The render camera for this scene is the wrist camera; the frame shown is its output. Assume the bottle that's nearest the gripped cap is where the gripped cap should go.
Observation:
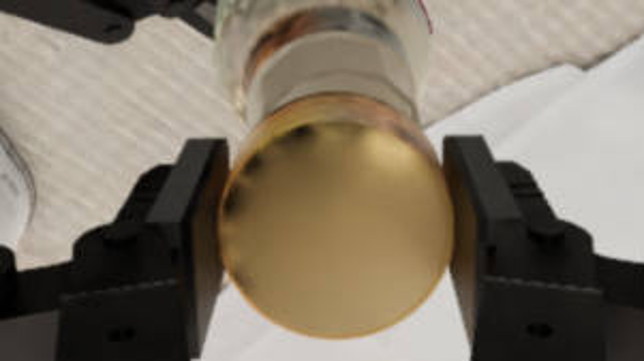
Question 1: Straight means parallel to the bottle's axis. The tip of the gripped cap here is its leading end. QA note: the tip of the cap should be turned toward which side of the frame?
Left
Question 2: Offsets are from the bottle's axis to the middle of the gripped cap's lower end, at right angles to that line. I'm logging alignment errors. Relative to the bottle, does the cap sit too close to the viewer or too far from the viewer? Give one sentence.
It sits too far from the viewer.
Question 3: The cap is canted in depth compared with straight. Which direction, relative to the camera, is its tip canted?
Away from the camera
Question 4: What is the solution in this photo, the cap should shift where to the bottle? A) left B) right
B
